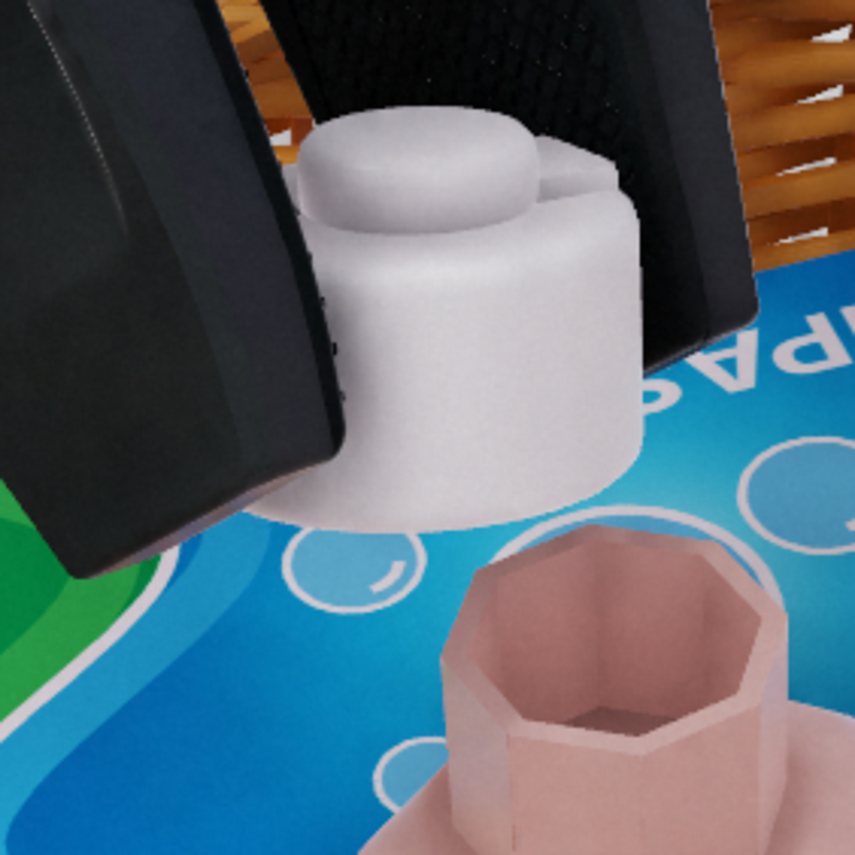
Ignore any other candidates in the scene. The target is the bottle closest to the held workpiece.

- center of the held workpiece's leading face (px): (415, 461)
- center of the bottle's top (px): (612, 635)
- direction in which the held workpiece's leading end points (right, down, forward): [0.02, 0.91, 0.41]
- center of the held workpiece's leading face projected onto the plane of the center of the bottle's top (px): (429, 638)
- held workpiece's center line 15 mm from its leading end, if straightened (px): (398, 240)
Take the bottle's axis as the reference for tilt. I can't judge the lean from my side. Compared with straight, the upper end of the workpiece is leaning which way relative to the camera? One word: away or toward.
away
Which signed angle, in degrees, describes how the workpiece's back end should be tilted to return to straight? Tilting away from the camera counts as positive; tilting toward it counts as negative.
-20.1°
